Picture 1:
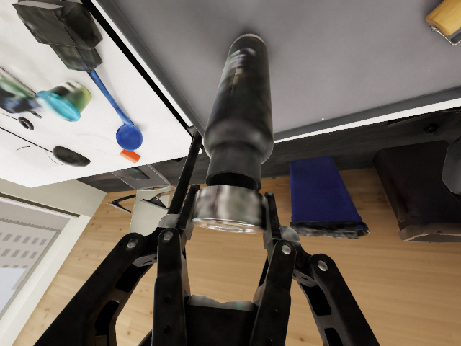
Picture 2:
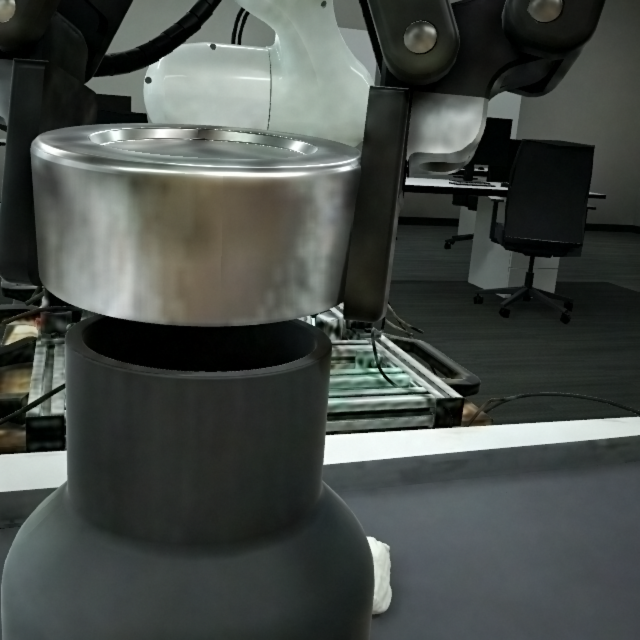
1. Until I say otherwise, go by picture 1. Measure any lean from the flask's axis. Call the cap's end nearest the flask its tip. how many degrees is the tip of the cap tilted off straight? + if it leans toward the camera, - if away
+6°
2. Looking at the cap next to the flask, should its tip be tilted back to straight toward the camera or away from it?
Its tip should be tilted back away from the camera.
